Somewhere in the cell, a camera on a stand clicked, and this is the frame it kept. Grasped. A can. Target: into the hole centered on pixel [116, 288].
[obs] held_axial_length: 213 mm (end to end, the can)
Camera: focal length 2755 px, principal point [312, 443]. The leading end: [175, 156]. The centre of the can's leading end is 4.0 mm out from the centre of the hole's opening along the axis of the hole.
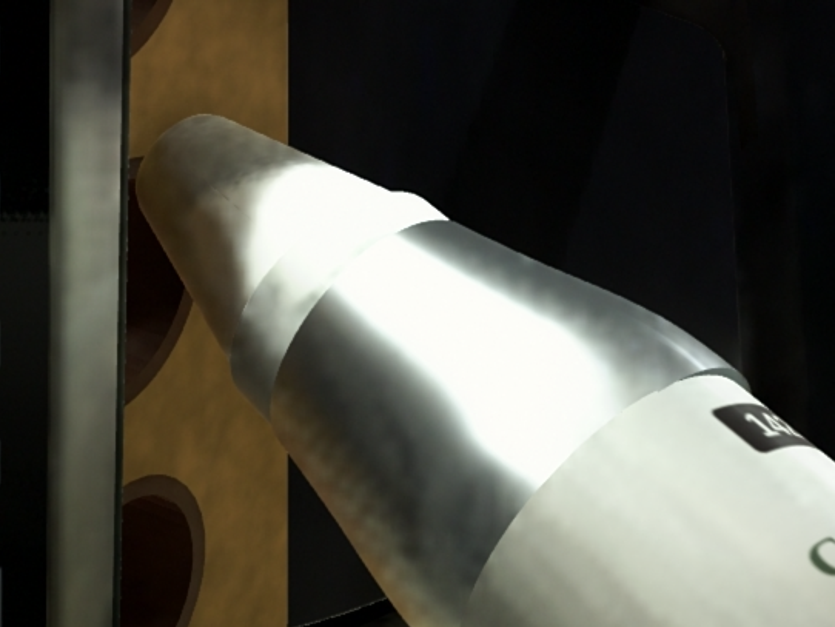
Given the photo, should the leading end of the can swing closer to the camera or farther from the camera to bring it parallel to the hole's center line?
closer
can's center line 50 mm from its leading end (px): [395, 349]
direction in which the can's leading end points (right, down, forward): [-0.64, -0.59, 0.49]
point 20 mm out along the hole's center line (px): [222, 323]
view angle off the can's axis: 54°
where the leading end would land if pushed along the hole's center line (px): [154, 150]
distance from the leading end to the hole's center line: 21.4 mm
